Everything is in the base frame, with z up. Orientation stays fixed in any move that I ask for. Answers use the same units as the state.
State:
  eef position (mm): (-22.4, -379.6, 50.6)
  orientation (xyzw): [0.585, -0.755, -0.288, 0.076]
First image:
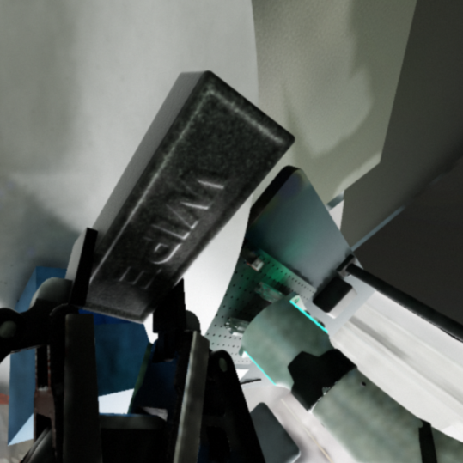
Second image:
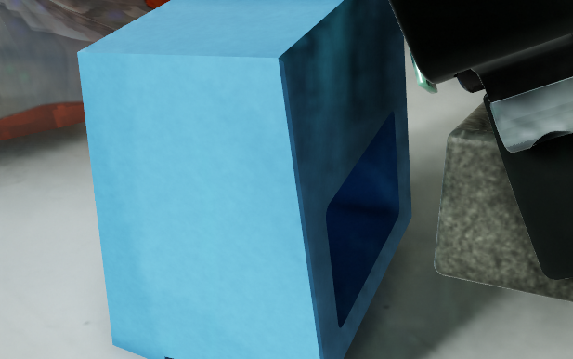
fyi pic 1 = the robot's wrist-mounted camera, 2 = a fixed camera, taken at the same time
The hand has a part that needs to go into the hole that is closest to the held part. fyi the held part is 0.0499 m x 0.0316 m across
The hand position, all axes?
(-22.4, -379.6, 50.6)
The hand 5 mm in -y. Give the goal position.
(-22.4, -384.6, 50.6)
